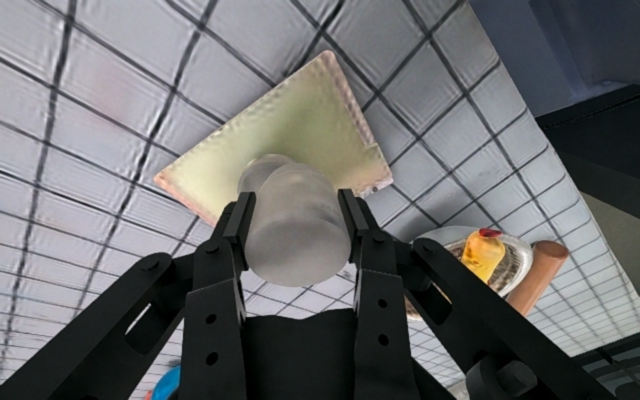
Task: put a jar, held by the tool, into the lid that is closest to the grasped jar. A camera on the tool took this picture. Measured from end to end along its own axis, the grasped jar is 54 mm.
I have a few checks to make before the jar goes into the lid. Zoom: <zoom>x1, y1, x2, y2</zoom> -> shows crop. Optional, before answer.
<zoom>200, 90, 400, 290</zoom>
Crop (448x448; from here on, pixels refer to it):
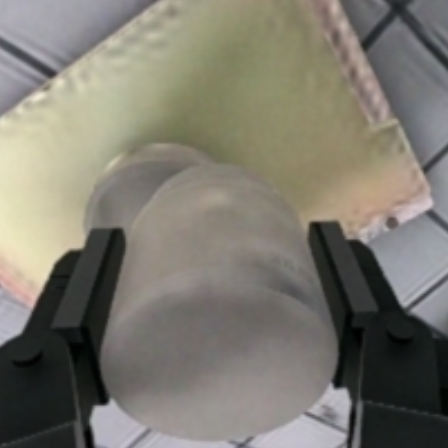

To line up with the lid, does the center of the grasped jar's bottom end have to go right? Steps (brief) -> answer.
Leading end at (218, 229), lid at (167, 234)
Gap along the axis ≈ 2.3 mm
Pushed straight in, it lands at (218, 225)
Its miss has a component of 50.8 px right
Scale that way ≈ 3.44 px/mm
Offset = 50.8 / 3.44 = 14.8 mm
Final answer: No

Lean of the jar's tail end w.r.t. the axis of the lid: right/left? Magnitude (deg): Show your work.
Leading end at (218, 229)
50 mm back along its center line: (222, 360)
If it were straight, that would be at (223, 361)
The difference has a component of 0.6 px left
At about 4.91 px/mm, that's 0.6 / 4.91 = 0.1 mm
Its tail end leans asin(0.1 / 50) = 0° that way
Final answer: 0°

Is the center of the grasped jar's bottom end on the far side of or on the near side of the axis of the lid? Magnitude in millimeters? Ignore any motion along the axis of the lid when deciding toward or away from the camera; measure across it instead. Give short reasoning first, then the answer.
Leading end at (218, 229), lid at (167, 234)
Gap along the axis ≈ 2.3 mm
Pushed straight in, it lands at (218, 225)
Its miss has a component of 11.2 px to the near side
Scale that way ≈ 2.86 px/mm
Offset = 11.2 / 2.86 = 3.9 mm
Final answer: Near side, 3.9 mm

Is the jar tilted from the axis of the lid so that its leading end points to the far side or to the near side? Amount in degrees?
0°

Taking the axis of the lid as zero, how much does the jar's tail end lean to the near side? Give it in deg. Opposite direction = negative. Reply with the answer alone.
0
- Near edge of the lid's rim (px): (167, 167)
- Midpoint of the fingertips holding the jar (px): (219, 264)
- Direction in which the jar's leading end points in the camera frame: [-0.10, -0.56, 0.82]
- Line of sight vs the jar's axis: 32°
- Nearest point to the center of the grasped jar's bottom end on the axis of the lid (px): (166, 238)
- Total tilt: 0°
